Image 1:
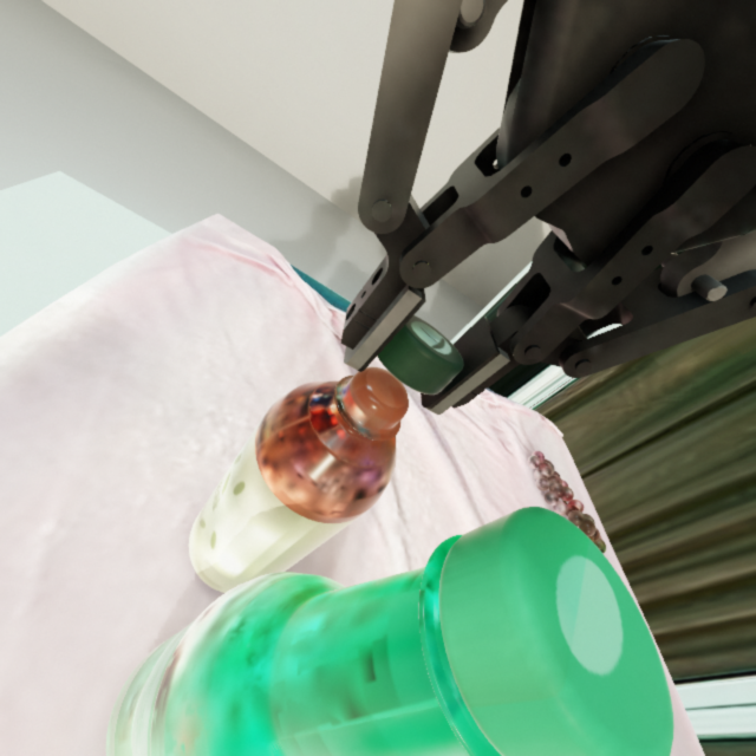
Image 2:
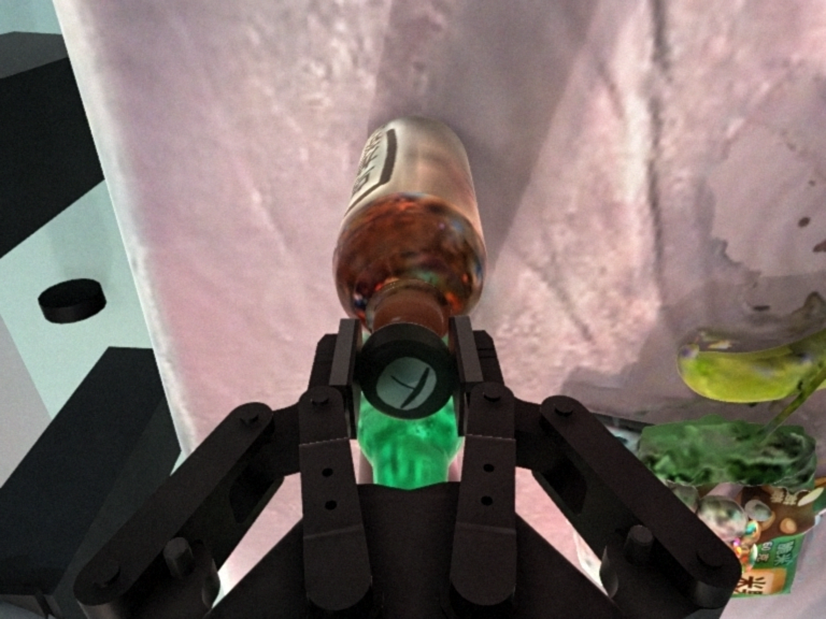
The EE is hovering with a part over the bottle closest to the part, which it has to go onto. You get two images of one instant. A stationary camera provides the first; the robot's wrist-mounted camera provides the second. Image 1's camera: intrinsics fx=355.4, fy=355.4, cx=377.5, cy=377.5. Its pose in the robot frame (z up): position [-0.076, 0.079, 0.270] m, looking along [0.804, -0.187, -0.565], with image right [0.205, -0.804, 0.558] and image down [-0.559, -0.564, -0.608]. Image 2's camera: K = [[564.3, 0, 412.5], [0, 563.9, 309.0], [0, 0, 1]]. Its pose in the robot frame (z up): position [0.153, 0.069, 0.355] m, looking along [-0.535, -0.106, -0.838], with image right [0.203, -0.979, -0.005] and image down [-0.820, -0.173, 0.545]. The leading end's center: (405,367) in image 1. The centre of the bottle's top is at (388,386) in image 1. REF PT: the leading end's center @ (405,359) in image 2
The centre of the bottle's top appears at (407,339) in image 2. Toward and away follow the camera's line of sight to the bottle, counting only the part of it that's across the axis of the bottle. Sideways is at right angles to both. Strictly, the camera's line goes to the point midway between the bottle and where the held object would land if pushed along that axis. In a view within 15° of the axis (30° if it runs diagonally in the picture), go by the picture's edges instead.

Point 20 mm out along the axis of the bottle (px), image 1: (420,353)
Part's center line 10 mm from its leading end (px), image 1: (421,348)
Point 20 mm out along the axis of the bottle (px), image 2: (406,375)
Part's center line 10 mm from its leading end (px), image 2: (405,374)
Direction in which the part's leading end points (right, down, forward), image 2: [-0.01, -0.42, 0.91]
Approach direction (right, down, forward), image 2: [0.00, -0.54, 0.84]
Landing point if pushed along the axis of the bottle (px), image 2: (406,339)
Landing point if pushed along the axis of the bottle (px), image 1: (387,385)
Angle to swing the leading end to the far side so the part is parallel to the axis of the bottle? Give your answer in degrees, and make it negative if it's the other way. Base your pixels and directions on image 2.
-8.1
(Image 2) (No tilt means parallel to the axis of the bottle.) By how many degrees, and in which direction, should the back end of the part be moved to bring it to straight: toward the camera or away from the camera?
8.1°, away from the camera
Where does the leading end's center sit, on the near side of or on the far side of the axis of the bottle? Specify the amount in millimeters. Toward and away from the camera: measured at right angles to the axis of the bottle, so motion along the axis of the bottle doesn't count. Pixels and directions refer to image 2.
0 mm
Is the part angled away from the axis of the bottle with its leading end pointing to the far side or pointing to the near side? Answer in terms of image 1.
Near side
